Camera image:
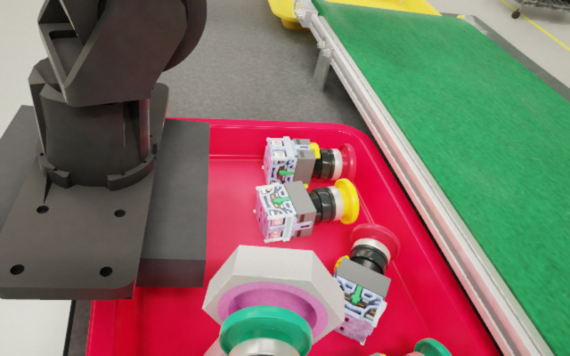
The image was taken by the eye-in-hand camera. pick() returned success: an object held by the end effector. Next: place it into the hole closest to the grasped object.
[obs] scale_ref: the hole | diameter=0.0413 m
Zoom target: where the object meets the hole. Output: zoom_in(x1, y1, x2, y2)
zoom_in(180, 186, 350, 356)
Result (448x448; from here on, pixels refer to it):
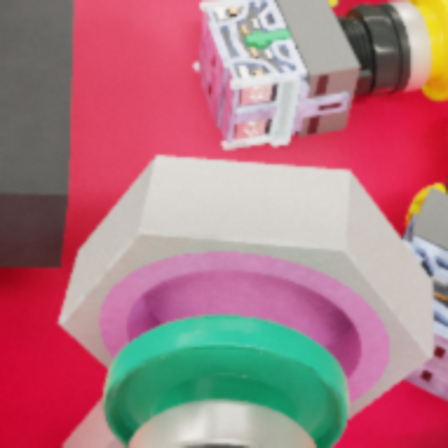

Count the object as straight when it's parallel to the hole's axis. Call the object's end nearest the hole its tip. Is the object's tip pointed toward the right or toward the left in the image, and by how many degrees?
Toward the left, 4.4°

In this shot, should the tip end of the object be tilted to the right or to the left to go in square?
It should be tilted to the right.

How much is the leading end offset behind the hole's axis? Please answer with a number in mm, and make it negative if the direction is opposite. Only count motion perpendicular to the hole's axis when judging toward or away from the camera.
-8

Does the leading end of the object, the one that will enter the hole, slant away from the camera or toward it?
away

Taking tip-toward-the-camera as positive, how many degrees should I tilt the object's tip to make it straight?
2.1 degrees
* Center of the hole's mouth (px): (243, 342)
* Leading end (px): (228, 372)
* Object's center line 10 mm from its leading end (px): (225, 428)
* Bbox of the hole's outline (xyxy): [126, 270, 360, 405]
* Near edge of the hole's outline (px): (253, 272)
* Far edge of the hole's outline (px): (234, 403)
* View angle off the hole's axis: 57.8°
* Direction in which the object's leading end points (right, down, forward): [0.02, -0.62, 0.79]
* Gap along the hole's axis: 11 mm
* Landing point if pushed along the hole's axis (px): (236, 315)
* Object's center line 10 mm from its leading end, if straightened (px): (220, 429)
